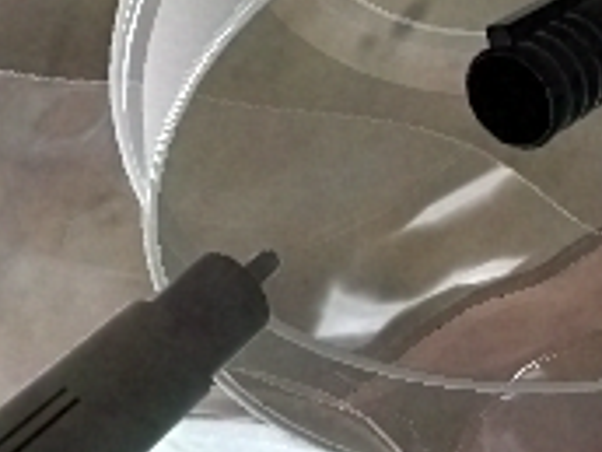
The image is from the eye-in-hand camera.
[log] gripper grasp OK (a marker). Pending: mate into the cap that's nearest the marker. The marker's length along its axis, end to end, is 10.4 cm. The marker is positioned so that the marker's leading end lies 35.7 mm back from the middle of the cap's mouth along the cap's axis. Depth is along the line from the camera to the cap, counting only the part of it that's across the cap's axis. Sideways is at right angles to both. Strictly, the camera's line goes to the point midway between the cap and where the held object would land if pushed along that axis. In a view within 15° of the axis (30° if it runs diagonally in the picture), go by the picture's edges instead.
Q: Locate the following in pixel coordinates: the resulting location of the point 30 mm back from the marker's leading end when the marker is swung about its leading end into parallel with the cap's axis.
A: [31, 409]

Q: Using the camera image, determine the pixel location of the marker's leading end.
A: [275, 255]

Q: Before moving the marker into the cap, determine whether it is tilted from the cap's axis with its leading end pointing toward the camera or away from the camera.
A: away

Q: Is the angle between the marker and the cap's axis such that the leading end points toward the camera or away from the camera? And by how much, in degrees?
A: away, 4°

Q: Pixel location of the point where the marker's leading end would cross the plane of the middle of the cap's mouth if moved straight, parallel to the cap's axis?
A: [494, 116]

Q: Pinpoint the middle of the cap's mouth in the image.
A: [508, 100]

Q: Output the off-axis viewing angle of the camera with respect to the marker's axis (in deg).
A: 52°

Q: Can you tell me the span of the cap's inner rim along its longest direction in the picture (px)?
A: 98 px

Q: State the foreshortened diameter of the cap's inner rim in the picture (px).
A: 72 px

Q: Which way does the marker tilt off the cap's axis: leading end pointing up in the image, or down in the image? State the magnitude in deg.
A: up, 7°

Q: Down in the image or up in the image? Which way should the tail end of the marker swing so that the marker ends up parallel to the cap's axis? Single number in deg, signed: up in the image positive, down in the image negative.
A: 7

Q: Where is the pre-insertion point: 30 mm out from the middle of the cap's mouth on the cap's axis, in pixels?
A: [327, 213]

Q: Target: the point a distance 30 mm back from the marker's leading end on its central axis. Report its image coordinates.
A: [63, 439]

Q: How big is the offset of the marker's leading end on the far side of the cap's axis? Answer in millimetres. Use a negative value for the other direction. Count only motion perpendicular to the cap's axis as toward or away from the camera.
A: 3.2

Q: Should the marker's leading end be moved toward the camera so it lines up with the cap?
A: yes
